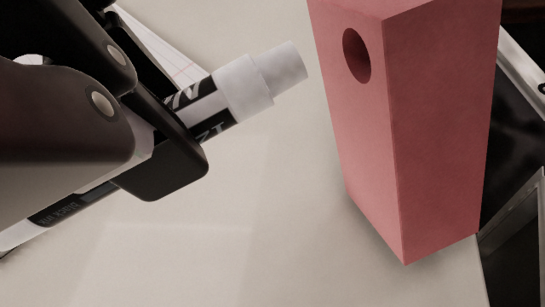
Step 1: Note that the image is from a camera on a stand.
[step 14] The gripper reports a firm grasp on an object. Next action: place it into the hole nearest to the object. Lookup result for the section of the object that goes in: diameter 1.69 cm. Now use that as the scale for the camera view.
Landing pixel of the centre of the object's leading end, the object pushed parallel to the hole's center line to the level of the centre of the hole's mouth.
(356, 36)
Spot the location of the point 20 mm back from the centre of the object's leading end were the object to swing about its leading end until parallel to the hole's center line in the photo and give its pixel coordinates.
(234, 84)
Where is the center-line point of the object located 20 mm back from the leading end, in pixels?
(238, 92)
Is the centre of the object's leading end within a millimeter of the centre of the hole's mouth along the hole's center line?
no
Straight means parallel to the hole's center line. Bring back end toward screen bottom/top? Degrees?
Toward screen top, 6.5°
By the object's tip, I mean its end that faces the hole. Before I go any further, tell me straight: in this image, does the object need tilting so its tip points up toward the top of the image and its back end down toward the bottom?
No
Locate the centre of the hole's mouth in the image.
(356, 56)
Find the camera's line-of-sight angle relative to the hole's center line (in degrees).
66.9°
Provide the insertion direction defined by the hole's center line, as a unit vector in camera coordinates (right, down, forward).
[0.92, -0.38, 0.09]
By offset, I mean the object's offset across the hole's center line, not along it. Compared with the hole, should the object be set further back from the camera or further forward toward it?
Further back
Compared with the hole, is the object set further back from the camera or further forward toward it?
Further forward
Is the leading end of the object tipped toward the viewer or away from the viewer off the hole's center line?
toward
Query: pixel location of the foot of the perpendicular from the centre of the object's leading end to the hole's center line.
(300, 78)
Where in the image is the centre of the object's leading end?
(298, 59)
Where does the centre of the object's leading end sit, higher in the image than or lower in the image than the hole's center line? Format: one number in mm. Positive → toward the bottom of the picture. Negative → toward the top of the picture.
-5.5
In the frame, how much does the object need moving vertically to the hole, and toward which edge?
5.5 mm, toward the bottom edge
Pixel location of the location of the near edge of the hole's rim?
(368, 52)
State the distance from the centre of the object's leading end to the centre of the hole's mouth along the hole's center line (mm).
19.0 mm
